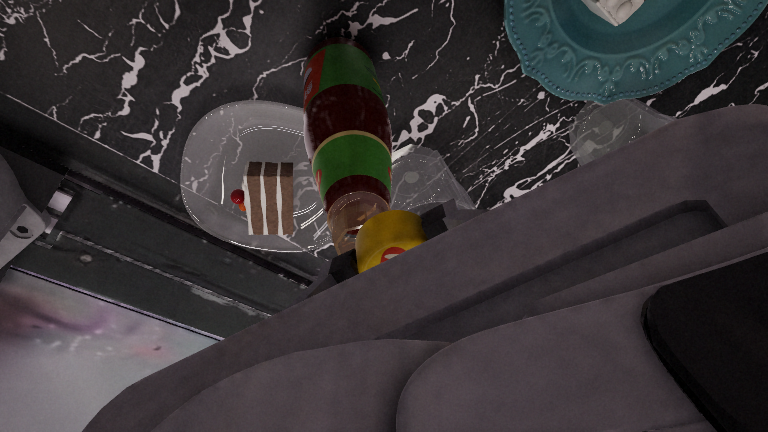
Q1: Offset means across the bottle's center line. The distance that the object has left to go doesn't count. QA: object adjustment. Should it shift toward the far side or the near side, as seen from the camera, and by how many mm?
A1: Far side, 10.3 mm
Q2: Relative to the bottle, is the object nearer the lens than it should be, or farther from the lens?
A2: Nearer
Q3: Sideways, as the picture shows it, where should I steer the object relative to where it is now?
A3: Further left
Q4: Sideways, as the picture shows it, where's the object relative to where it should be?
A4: Too far right
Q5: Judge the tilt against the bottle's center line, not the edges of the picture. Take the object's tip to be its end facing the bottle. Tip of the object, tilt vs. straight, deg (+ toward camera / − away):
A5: -5°
